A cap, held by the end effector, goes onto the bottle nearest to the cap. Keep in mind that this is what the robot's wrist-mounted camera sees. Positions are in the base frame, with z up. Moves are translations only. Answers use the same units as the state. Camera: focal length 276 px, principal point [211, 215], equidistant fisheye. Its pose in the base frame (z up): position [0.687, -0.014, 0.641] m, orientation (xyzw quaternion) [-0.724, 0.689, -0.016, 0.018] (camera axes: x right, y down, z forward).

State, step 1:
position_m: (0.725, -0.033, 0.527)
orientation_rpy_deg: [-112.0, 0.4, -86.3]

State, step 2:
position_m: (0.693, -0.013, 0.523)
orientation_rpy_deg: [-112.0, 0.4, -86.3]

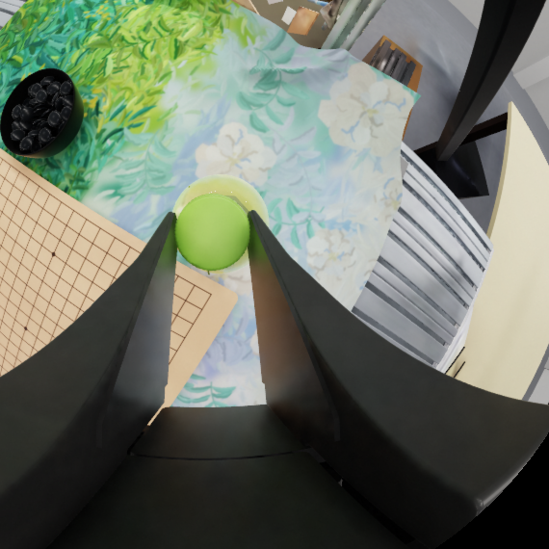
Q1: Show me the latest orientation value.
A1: [-112.0, 0.4, -86.3]
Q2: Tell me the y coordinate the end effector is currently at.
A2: -0.013
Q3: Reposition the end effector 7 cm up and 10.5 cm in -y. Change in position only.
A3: (0.000, -0.105, 0.070)
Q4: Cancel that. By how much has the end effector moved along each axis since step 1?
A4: (-0.032, 0.020, -0.004)
